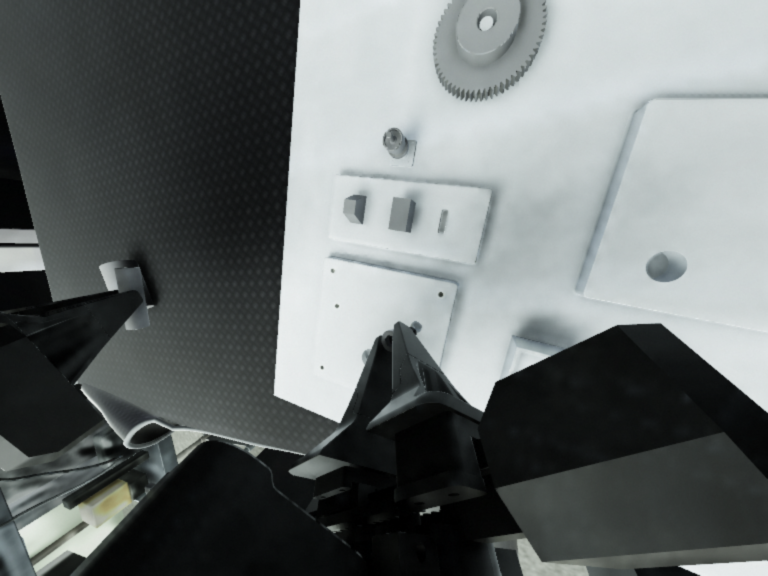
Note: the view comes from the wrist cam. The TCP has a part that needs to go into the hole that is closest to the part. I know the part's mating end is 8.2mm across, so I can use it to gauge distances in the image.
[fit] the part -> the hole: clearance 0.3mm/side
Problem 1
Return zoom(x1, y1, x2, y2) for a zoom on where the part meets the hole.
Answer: zoom(360, 280, 460, 380)
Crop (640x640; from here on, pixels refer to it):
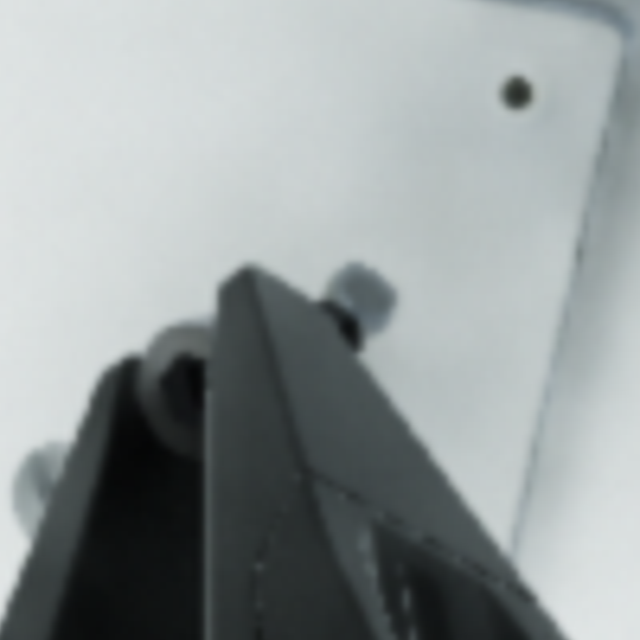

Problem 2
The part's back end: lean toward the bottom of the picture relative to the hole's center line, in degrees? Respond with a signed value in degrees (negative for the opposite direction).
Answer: -6

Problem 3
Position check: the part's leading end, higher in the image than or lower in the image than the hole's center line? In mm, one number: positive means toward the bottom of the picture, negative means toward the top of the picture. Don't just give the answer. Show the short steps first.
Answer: Leading end at [329, 337], hole at [359, 301]
Gap along the axis ≈ 20.6 mm
Pushed straight in, it lands at [367, 281]
Its miss has a component of 20.6 px toward the top of the picture
Scale that way ≈ 8.01 px/mm
Offset = 20.6 / 8.01 = 2.6 mm
Final answer: -2.6

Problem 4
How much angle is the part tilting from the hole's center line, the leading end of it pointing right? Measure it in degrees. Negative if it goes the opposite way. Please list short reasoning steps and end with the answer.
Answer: Leading end at [329, 337]
20 mm back along its center line: [235, 374]
If it were straight, that would be at [282, 404]
The difference has a component of 49.1 px left
At about 10.08 px/mm, that's 49.1 / 10.08 = 4.9 mm
Its back end leans asin(4.9 / 20) = 14° that way, so its leading end points right
Final answer: 14

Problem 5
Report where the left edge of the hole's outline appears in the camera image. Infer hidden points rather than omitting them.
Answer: [322, 297]

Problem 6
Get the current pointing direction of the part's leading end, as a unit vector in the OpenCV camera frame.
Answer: [0.55, -0.03, 0.84]

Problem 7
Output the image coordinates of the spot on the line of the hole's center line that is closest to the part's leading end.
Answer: [320, 358]

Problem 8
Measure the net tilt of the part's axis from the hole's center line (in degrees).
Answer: 15°
